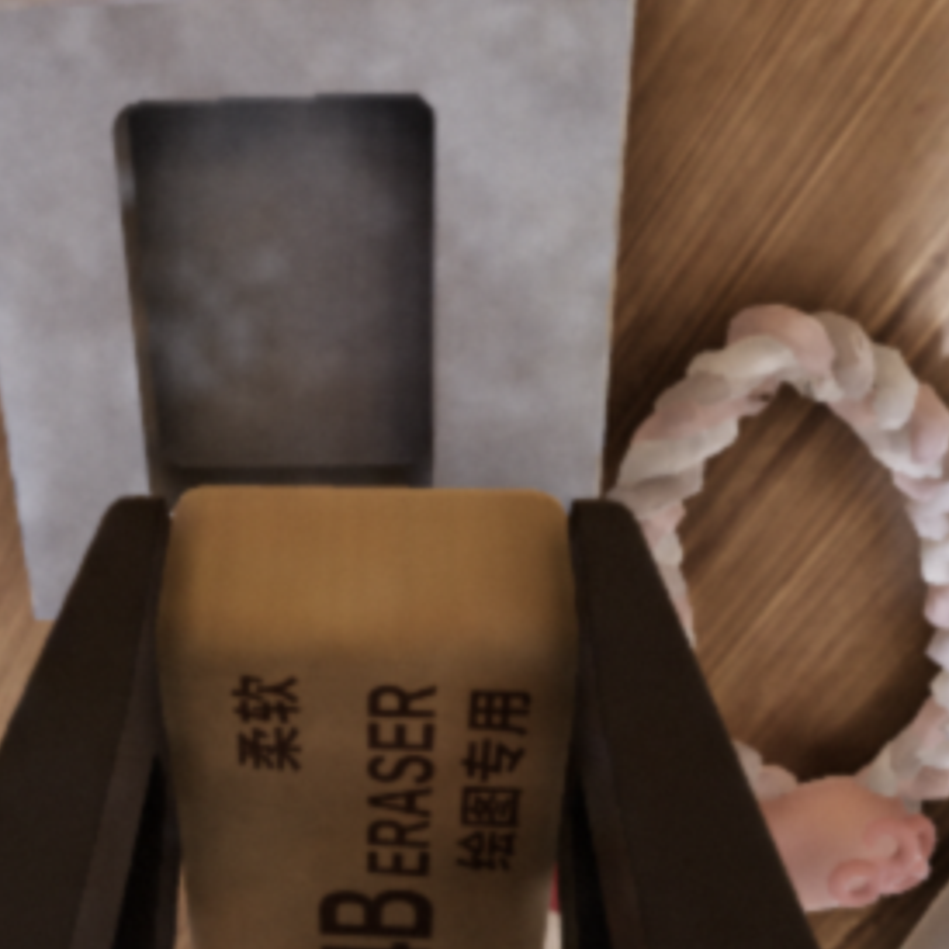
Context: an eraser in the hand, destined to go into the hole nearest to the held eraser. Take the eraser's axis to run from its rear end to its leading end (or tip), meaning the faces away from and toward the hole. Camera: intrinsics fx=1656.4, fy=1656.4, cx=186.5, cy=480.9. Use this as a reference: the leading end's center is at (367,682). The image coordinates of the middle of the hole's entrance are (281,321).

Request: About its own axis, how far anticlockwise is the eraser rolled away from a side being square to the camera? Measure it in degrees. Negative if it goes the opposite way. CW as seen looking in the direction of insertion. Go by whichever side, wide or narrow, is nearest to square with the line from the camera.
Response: 1
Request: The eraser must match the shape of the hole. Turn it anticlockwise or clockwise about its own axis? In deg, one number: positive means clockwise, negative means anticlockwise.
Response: -1
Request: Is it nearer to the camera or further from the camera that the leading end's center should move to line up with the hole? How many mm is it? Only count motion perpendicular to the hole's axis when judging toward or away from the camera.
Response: nearer, 9.2 mm
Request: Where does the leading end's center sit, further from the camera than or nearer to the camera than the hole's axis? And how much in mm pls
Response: further, 9.2 mm
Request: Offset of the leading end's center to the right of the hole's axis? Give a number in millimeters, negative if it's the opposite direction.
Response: 8.3
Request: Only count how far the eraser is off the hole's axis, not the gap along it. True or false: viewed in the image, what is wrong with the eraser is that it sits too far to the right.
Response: True
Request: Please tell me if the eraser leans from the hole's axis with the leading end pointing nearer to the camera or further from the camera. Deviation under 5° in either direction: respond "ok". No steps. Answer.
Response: nearer
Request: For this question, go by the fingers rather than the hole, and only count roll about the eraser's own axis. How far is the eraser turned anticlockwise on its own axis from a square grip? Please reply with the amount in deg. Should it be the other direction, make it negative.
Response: -1
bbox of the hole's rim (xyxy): [109, 90, 436, 514]
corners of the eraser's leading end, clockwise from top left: (172,473), (569,478), (528,854), (209,842)
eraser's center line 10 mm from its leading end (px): (365,796)
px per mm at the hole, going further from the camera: 10.4
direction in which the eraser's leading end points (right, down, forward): [0.10, -0.66, 0.74]
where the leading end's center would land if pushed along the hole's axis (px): (371,418)
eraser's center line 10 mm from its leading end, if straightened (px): (366,781)
